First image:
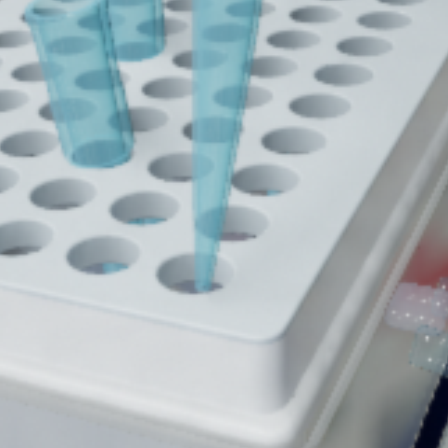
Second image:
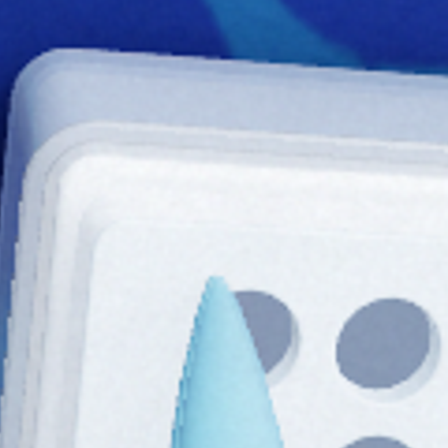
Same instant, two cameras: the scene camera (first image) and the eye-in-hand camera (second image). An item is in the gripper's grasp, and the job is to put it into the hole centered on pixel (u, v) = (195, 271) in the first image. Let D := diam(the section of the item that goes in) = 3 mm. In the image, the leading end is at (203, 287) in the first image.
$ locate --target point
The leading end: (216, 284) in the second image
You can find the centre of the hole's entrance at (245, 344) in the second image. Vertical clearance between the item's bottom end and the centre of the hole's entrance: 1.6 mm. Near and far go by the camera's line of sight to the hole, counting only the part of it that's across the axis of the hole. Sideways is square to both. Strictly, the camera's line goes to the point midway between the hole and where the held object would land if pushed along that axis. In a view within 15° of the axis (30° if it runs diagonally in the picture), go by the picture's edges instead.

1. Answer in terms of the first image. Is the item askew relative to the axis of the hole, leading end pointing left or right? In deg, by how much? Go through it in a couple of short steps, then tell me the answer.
Leading end at (203, 287)
20 mm back along its center line: (219, 99)
If it were straight, that would be at (195, 97)
The difference has a component of 23.2 px right
At about 11.44 px/mm, that's 23.2 / 11.44 = 2.0 mm
Its tail end leans asin(2.0 / 20) = 6° that way, so its leading end points left
Answer: 6° left
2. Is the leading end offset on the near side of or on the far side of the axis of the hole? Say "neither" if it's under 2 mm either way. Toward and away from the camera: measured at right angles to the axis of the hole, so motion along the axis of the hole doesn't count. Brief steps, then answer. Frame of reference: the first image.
The first image: leading end at (203, 287), hole at (195, 271)
The second image: leading end at (216, 284), hole at (245, 344)
Let g be the gap along the axis, d the offset away from the first image's camera, and s the offset to the right in the first image
s ≈ 0.7 mm
In the first image it looks -1.6 mm out along the axis: 0.84 g + 0.54 d = -1.6
In the second image it looks -4.8 mm out along the axis: 0.28 g + 0.95 d - 0.13 s = -4.8
Solving: g = 1.6 mm, d = -5.4 mm
Answer: Near side
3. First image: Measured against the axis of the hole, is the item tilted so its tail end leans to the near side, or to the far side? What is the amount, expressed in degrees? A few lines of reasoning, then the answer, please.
If it were straight, the item would be seen about 56° from end-on
It's seen about 56° from end-on
Its tail end leans 56 - 56 = 0°
Answer: 0°
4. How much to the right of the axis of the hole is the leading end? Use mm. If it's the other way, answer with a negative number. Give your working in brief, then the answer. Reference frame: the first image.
Leading end at (203, 287), hole at (195, 271)
Gap along the axis ≈ 1.6 mm
Pushed straight in, it lands at (203, 300)
Its miss has a component of 6.9 px right
Scale that way ≈ 9.97 px/mm
Offset = 6.9 / 9.97 = 0.7 mm
Answer: 0.7
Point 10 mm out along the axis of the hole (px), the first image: (191, 184)
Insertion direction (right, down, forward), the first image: [0.09, 0.84, 0.54]
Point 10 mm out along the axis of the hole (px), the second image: (264, 380)
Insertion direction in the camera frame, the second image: [-0.24, -0.11, 0.97]
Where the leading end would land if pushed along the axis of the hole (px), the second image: (213, 279)
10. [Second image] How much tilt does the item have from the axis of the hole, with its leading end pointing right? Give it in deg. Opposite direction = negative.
6
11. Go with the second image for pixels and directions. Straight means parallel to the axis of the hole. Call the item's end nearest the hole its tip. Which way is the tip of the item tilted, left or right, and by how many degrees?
Right, 6 degrees
